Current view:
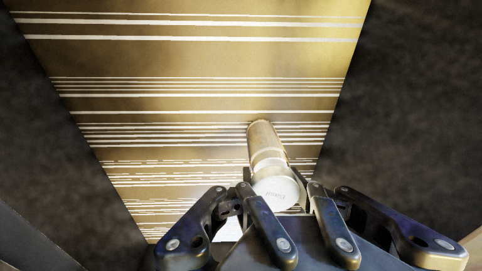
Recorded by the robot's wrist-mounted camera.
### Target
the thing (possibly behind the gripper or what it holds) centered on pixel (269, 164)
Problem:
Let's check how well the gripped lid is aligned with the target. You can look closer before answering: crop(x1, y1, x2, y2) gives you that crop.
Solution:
crop(230, 130, 330, 230)
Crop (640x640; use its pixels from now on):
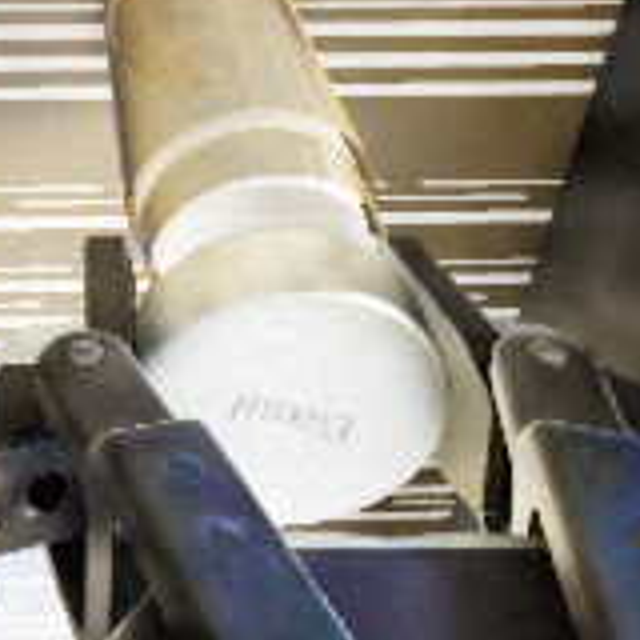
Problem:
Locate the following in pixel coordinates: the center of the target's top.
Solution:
(253, 220)
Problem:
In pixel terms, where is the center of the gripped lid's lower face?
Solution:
(272, 346)
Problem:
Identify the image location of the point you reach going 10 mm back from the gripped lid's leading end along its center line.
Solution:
(286, 396)
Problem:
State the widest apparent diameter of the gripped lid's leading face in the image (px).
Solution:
297 px
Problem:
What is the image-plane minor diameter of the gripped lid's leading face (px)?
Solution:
225 px
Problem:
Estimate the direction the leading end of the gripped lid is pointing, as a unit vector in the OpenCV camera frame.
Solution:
[0.00, -0.42, 0.91]
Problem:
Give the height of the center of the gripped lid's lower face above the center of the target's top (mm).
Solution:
27.0 mm
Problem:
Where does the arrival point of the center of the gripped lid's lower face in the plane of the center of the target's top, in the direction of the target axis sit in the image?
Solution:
(240, 224)
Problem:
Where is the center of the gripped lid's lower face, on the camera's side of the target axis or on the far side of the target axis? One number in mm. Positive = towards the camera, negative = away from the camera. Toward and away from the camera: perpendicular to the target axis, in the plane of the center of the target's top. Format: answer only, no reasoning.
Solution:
-0.2
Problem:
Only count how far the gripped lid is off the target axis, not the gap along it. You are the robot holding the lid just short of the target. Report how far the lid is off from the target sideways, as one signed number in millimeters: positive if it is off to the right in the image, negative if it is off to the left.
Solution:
-2.4 mm
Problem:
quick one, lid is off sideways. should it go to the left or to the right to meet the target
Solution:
to the right
